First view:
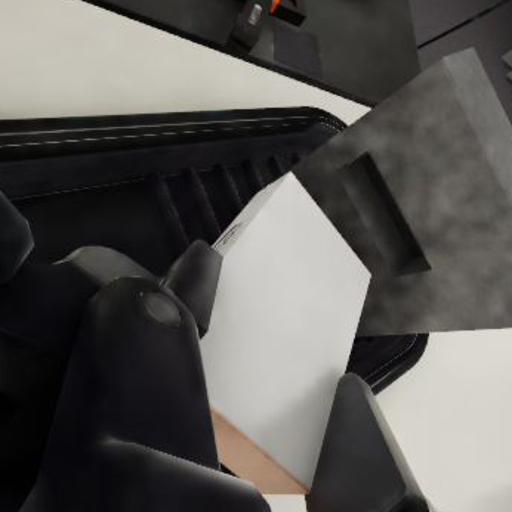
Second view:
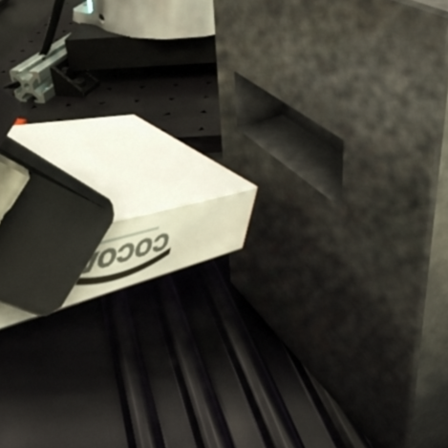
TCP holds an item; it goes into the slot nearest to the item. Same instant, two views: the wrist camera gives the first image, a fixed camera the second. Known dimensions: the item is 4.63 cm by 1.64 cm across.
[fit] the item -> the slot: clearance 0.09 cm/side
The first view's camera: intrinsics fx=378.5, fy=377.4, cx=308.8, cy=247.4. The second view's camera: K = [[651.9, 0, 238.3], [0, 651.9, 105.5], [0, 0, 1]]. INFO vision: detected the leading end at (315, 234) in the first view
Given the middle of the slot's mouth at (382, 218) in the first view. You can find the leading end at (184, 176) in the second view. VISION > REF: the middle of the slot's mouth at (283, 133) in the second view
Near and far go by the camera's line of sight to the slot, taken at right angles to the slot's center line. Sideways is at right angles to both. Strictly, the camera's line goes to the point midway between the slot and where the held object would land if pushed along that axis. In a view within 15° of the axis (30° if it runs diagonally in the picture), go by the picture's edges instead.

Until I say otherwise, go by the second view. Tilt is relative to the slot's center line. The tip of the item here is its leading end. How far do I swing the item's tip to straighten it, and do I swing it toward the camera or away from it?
23°, toward the camera
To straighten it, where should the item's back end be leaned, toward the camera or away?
It should be leaned away from the camera.
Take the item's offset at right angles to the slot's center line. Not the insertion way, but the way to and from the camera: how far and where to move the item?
11 mm closer to the camera
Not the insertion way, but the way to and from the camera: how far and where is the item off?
11 mm too far from the camera
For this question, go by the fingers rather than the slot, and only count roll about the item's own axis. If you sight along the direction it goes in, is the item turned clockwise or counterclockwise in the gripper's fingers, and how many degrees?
Clockwise, 6 degrees
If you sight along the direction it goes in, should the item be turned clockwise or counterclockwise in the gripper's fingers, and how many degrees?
Counterclockwise, 6 degrees
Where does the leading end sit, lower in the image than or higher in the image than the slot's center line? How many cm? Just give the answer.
lower, 0.3 cm
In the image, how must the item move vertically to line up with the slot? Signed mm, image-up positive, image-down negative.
+3 mm
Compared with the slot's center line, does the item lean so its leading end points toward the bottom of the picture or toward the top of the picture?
down
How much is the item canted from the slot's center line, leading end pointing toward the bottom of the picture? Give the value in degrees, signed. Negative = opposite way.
6
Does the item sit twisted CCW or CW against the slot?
It sits twisted 2° CW.
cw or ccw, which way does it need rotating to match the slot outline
ccw
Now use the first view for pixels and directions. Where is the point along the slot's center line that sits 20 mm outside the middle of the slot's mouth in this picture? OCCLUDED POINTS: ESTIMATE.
(350, 242)
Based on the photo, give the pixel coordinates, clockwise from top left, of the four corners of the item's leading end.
(256, 193), (291, 170), (372, 274), (335, 288)
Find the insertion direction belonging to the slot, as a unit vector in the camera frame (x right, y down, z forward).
[0.65, -0.46, 0.60]
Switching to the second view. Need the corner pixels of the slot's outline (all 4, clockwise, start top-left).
(234, 70), (343, 140), (341, 208), (237, 128)
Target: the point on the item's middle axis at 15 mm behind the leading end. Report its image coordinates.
(138, 185)
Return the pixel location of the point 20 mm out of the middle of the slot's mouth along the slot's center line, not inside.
(213, 156)
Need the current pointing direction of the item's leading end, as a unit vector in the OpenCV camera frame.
[0.67, -0.06, 0.74]
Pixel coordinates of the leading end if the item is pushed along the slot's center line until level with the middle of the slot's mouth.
(267, 149)
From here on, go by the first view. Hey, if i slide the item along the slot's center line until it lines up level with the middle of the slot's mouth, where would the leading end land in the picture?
(356, 206)
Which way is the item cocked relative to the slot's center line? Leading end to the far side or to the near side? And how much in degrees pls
far side, 15°
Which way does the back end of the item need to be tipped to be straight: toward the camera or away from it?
The back end needs to be tipped away from the camera.
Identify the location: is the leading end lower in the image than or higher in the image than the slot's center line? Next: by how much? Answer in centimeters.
higher, 0.9 cm
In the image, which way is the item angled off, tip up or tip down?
Tip up
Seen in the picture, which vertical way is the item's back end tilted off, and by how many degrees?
Down, 18°
